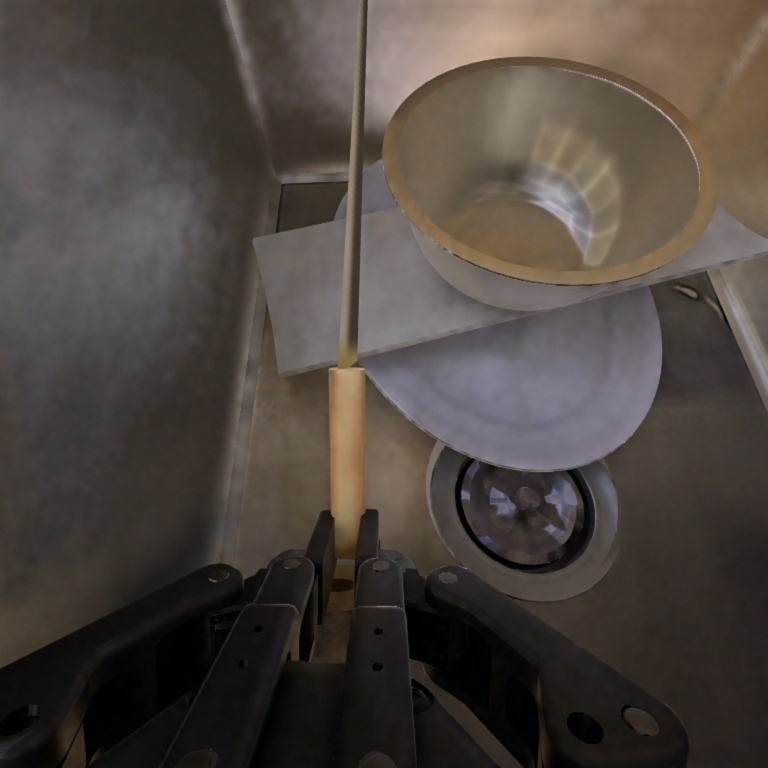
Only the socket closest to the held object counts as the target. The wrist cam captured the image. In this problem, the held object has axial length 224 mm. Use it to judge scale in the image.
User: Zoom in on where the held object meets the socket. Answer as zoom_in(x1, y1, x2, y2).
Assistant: zoom_in(250, 420, 440, 610)
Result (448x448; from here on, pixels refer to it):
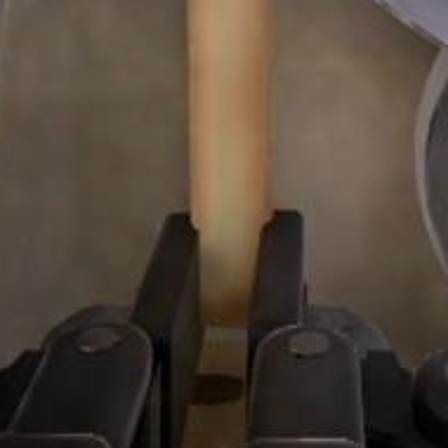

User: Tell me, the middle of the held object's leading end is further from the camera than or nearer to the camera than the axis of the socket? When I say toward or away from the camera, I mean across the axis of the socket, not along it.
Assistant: further

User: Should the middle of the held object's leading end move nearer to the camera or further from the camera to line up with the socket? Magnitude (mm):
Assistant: 2.7 mm nearer

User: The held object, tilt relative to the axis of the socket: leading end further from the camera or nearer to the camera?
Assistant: further

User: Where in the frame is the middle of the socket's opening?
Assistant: (198, 388)

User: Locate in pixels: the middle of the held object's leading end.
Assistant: (232, 311)

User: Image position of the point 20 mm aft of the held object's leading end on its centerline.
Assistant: (234, 195)

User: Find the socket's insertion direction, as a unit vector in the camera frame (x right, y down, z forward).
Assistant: [0.00, 1.00, -0.09]

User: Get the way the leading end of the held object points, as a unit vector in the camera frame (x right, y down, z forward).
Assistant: [-0.03, 0.99, 0.15]

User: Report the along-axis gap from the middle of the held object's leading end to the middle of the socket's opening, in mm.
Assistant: 10.8

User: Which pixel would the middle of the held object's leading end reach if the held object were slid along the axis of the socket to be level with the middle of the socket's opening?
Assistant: (232, 380)
